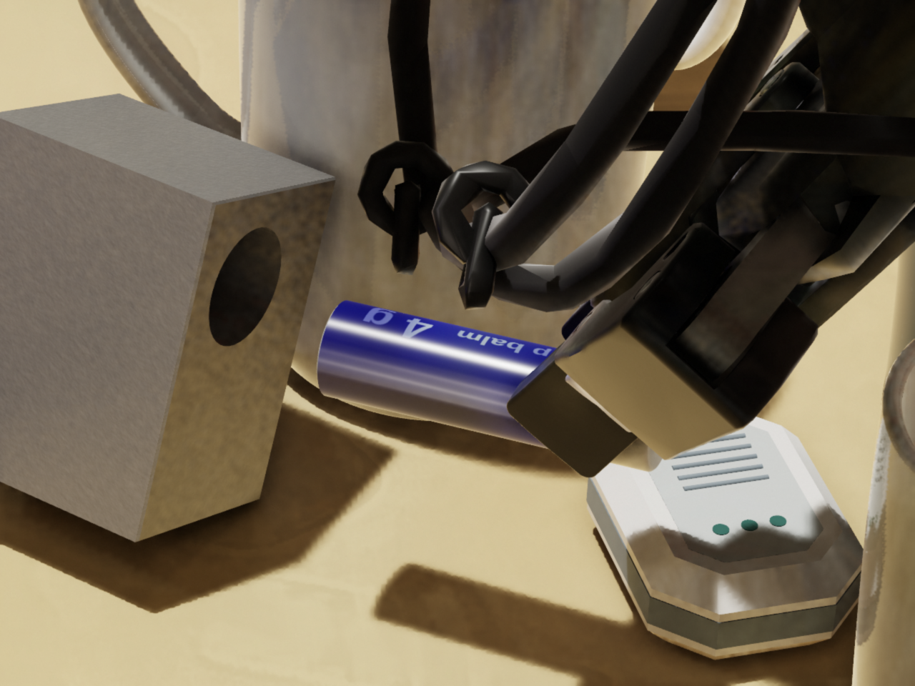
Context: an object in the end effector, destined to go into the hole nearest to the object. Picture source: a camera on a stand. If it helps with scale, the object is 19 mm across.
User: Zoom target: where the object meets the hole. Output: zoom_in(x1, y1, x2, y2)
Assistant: zoom_in(170, 146, 710, 686)
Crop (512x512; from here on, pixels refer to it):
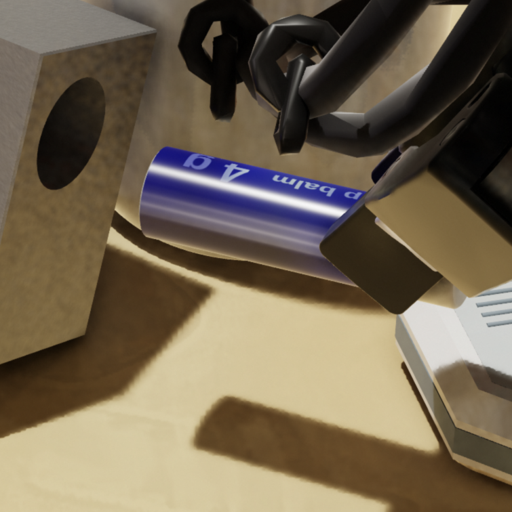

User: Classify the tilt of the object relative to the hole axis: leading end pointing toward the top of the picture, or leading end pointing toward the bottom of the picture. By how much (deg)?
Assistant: Down, 9°

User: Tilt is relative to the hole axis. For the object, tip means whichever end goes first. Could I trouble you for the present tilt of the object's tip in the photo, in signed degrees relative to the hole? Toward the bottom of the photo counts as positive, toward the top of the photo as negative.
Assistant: +9°

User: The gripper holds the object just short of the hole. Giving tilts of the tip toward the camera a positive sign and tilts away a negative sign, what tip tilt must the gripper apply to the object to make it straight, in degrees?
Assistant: -7°

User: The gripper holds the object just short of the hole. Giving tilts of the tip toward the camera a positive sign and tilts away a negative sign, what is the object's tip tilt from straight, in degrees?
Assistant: +7°

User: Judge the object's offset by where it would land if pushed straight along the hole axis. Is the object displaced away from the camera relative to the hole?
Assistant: No
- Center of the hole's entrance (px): (71, 133)
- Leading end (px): (155, 191)
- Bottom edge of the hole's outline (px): (48, 189)
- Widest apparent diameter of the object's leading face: 93 px
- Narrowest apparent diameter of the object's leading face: 31 px
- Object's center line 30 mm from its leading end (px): (293, 223)
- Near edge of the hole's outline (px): (45, 122)
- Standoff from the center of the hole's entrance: 25 mm
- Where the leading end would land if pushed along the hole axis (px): (56, 150)
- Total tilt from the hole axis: 11°
